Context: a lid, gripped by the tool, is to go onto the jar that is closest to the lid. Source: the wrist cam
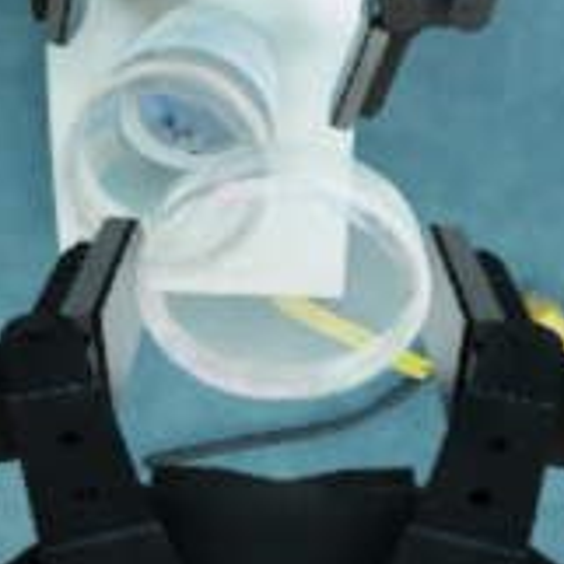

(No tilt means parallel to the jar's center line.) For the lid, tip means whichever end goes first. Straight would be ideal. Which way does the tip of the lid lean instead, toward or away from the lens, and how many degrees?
Toward the lens, 10.3°
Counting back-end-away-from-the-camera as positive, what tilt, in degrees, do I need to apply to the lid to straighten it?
-10.3 degrees
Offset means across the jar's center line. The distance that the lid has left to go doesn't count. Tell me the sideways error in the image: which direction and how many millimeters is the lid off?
Right, 30 mm
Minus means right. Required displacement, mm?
30 mm
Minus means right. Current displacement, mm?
-30 mm
